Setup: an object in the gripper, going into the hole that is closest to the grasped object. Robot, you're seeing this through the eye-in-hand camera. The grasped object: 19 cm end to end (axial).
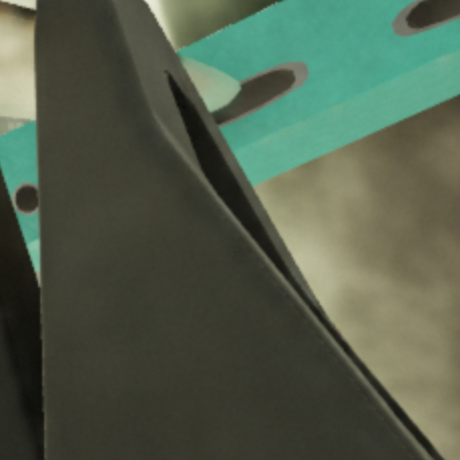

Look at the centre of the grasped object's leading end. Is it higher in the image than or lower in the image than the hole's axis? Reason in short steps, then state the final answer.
Leading end at (208, 109), hole at (237, 101)
Gap along the axis ≈ 10.0 mm
Pushed straight in, it lands at (232, 114)
Its miss has a component of 14.1 px down in the image
Scale that way ≈ 8.02 px/mm
Offset = 14.1 / 8.02 = 1.8 mm
Answer: lower
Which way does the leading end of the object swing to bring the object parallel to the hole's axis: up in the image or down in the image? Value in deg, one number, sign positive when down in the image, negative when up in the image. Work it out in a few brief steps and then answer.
Leading end at (208, 109)
50 mm back along its center line: (46, 68)
If it were straight, that would be at (43, 70)
The difference has a component of 3.4 px up in the image
At about 11.09 px/mm, that's 3.4 / 11.09 = 0.3 mm
Its back end leans asin(0.3 / 50) = 0° that way
Answer: 0
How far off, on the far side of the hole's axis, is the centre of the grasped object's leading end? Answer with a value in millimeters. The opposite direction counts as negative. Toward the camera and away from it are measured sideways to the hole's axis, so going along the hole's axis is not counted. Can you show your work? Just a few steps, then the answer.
Leading end at (208, 109), hole at (237, 101)
Gap along the axis ≈ 10.0 mm
Pushed straight in, it lands at (232, 114)
Its miss has a component of 1.9 px away from the camera
Scale that way ≈ 7.68 px/mm
Offset = 1.9 / 7.68 = 0.2 mm
Answer: 0.2
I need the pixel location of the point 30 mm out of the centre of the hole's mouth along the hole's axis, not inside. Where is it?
(159, 80)
